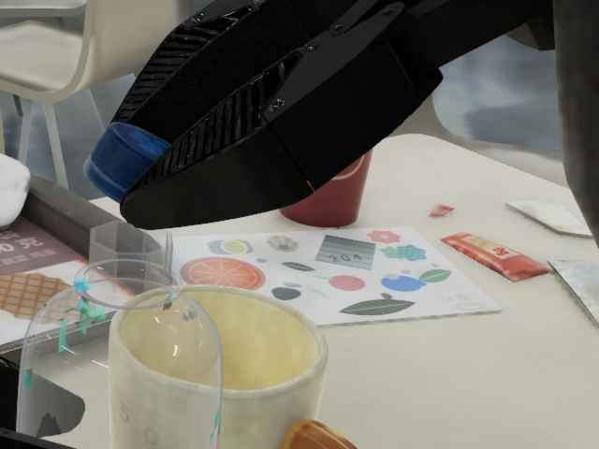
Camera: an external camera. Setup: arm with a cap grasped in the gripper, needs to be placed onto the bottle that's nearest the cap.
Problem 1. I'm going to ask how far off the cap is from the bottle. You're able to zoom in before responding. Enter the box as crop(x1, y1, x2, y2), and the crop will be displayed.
crop(50, 110, 240, 300)
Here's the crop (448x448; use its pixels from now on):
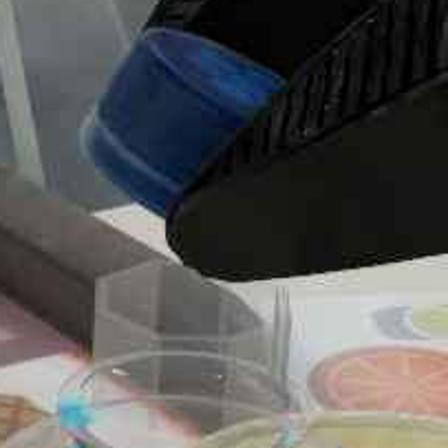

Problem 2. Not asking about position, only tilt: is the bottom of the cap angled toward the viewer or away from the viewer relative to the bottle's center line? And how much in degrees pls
4° toward

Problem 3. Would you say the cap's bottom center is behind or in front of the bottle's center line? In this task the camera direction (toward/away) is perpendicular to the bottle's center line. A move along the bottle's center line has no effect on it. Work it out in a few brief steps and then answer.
Bottom at [185, 193], bottle at [192, 299]
Gap along the axis ≈ 7.6 mm
Pushed straight on, it lands at [182, 247]
Its miss has a component of 51.4 px away from the viewer
Scale that way ≈ 3.14 px/mm
Offset = 51.4 / 3.14 = 16.4 mm
Answer: Behind

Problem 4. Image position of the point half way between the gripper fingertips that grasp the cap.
[148, 197]

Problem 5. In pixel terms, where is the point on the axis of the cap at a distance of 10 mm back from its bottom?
[222, 128]

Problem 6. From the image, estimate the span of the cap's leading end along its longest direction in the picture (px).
243

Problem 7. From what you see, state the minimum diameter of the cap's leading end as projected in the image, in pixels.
67

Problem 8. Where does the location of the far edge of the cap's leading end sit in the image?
[184, 156]

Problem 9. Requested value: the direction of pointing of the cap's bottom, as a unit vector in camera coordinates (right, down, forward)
[-0.51, 0.83, 0.23]
